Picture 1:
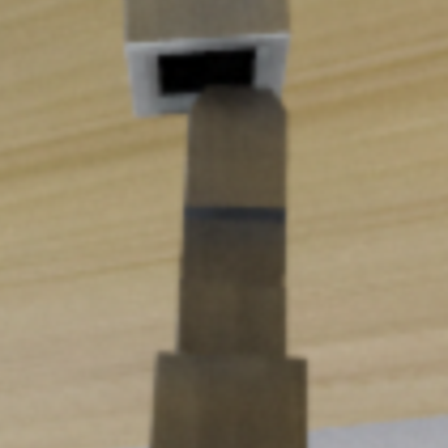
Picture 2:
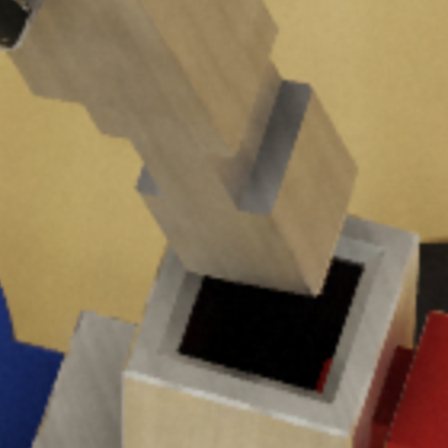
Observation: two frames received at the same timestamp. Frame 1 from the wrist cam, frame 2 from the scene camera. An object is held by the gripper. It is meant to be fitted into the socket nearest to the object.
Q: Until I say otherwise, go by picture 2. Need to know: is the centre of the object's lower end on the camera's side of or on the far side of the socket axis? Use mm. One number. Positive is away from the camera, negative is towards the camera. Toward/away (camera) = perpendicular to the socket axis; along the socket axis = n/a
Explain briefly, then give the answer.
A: Picture 2: leading end at (287, 244), socket at (271, 301)
Picture 1: leading end at (237, 106), socket at (207, 79)
Let g be the gap along the axis, d the offset away from picture 2's camera, and s the offset to the right in picture 2
s ≈ 0.9 mm
In picture 2 it looks 3.6 mm out along the axis: 0.45 g + 0.89 d = 3.6
In picture 1 it looks 2.7 mm out along the axis: 0.89 g - 0.11 d + 0.44 s = 2.7
Solving: g = 2.9 mm, d = 2.6 mm
Answer: +2.6

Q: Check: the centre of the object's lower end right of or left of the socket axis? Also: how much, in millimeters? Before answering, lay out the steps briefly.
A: Leading end at (287, 244), socket at (271, 301)
Gap along the axis ≈ 2.9 mm
Pushed straight in, it lands at (287, 265)
Its miss has a component of 14.8 px right
Scale that way ≈ 16.06 px/mm
Offset = 14.8 / 16.06 = 0.9 mm
Answer: Right, 0.9 mm

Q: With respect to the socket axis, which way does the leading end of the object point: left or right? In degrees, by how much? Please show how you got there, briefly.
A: Leading end at (287, 244)
30 mm back along its center line: (156, 26)
If it were straight, that would be at (295, 13)
The difference has a component of 137.9 px left
At about 16.99 px/mm, that's 137.9 / 16.99 = 8.1 mm
Its rear end leans asin(8.1 / 30) = 16° that way, so its leading end points right
Answer: Right, 16 deg

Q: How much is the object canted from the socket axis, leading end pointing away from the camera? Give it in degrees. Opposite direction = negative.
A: +1
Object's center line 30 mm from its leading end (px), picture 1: (228, 383)
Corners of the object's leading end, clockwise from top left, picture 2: (251, 183), (359, 202), (324, 306), (216, 286)
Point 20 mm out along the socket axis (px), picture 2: (275, 152)
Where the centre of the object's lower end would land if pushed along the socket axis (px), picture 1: (235, 78)

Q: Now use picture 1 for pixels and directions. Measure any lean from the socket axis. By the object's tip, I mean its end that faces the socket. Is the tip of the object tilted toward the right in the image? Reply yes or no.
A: yes
